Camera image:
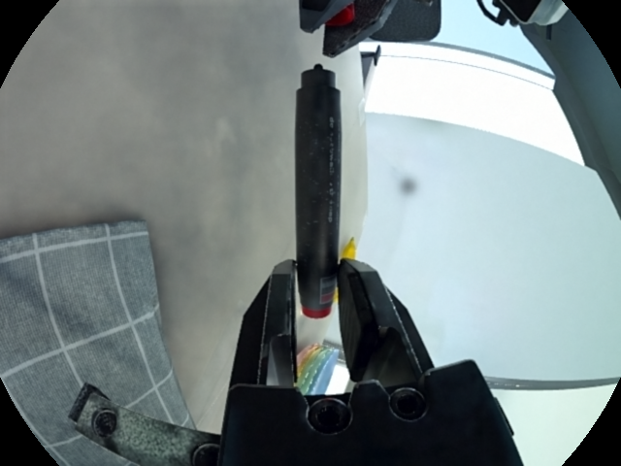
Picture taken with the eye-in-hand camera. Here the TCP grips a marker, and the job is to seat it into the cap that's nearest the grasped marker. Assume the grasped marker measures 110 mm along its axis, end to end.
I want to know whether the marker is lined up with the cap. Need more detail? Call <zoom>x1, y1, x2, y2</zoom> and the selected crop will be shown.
<zoom>220, 0, 450, 230</zoom>
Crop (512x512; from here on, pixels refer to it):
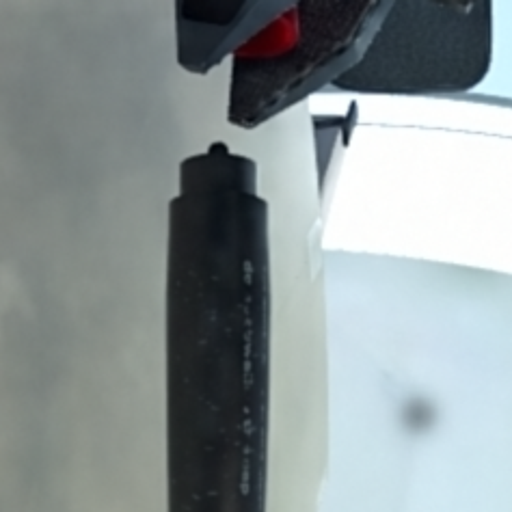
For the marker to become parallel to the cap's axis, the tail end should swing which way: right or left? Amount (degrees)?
Left, 5 deg
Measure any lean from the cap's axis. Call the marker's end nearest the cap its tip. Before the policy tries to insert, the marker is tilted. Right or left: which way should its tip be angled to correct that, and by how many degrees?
Right, 5 degrees
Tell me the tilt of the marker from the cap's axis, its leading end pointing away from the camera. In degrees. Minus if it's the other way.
1
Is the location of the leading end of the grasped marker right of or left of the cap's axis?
Left
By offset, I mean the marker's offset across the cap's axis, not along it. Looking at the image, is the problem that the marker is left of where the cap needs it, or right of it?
It's left of it.
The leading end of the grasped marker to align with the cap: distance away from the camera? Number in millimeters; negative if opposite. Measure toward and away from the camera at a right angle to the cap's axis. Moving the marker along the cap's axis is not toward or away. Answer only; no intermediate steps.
-3.4
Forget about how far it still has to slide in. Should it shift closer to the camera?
Yes
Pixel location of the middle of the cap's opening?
(247, 32)
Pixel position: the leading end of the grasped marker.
(218, 141)
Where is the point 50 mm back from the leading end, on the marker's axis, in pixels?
(218, 407)
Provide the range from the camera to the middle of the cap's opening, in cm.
11.2 cm
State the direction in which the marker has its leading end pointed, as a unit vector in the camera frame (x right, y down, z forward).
[0.00, -0.96, -0.29]
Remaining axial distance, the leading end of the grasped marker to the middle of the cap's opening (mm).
24.2 mm
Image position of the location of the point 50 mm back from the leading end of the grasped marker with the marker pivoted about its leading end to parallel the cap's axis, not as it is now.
(193, 406)
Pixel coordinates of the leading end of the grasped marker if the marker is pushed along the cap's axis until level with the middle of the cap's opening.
(229, 40)
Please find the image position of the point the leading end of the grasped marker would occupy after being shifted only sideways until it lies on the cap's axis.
(237, 136)
